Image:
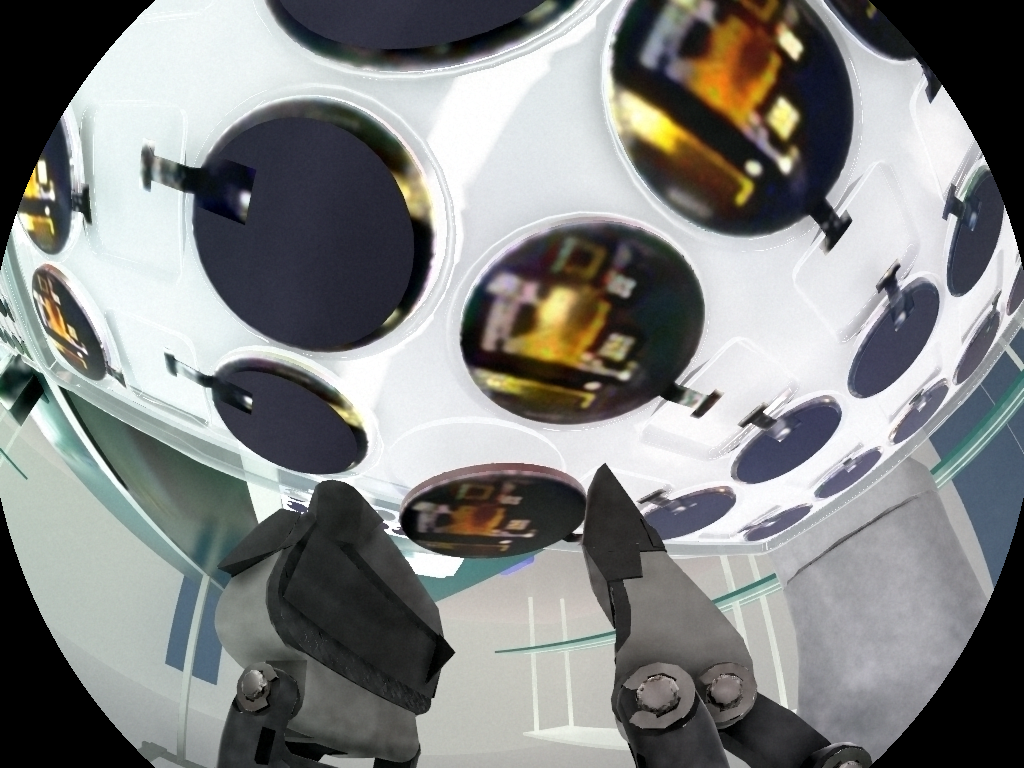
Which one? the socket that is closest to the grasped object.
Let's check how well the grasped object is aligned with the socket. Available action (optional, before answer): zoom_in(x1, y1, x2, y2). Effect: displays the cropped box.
zoom_in(270, 300, 700, 730)
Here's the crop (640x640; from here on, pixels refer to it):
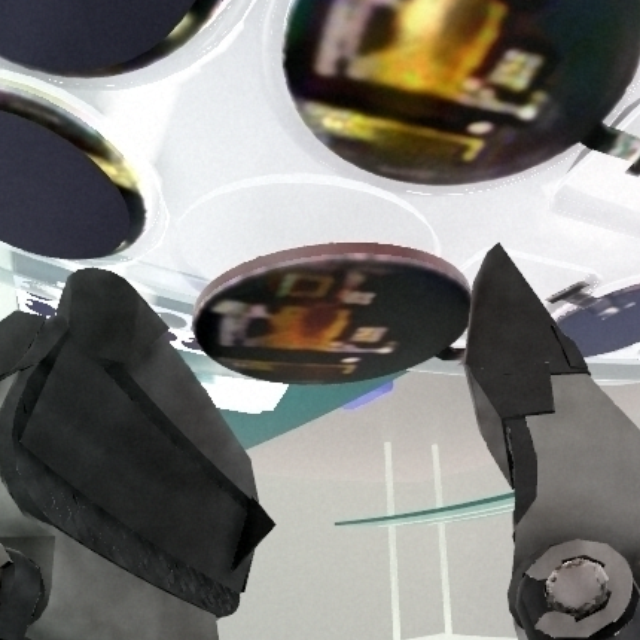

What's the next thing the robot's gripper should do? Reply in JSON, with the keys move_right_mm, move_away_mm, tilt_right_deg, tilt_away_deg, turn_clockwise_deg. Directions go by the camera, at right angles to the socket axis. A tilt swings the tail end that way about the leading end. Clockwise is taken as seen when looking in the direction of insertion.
{"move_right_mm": -5.1, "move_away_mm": 3.9, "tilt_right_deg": -5, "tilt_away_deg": 3, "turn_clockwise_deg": 0}

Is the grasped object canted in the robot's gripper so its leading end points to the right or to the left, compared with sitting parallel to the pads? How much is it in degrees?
0°

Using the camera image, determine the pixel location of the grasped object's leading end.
(333, 319)

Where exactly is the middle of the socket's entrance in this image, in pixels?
(304, 267)

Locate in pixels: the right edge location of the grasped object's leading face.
(467, 308)

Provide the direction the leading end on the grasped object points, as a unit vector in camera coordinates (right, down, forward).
[-0.12, -0.66, 0.74]

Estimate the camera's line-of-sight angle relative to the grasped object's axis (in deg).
63°

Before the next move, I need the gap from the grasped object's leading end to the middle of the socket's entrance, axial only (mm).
12.2 mm

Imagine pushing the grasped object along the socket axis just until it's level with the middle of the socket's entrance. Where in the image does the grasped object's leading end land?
(333, 257)
